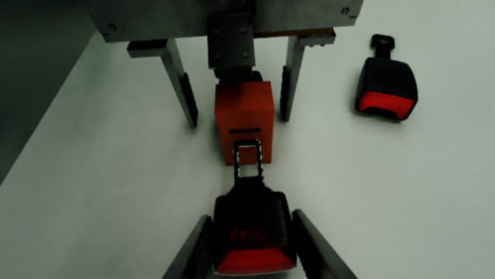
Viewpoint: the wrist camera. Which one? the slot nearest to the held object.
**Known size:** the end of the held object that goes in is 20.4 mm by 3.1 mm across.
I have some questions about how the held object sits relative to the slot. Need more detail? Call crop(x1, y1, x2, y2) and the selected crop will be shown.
crop(190, 90, 320, 220)
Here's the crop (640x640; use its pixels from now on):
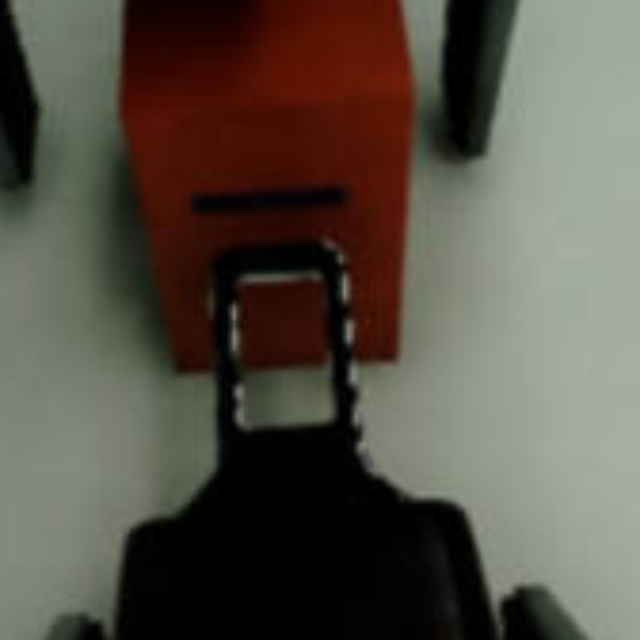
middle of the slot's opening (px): (270, 200)
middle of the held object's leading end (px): (276, 245)
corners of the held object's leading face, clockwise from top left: (215, 245), (337, 237), (336, 245), (216, 253)
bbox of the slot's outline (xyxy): [199, 187, 340, 213]
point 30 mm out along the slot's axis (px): (278, 369)
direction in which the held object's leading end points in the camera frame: [-0.06, -0.91, 0.41]
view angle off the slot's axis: 51 degrees
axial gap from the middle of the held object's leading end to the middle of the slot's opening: 0.0075 m
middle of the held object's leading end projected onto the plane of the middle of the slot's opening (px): (274, 206)
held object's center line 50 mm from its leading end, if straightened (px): (293, 563)
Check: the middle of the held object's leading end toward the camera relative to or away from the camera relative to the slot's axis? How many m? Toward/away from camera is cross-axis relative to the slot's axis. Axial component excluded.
away, 0.0016 m
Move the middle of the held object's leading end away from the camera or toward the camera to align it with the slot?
toward
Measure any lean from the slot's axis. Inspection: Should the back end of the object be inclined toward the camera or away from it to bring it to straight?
The back end should be inclined 13° toward the camera.
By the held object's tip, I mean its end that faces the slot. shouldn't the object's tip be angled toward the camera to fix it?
no
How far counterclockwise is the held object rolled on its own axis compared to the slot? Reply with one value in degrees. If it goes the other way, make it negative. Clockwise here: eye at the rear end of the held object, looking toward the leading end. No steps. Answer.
-1
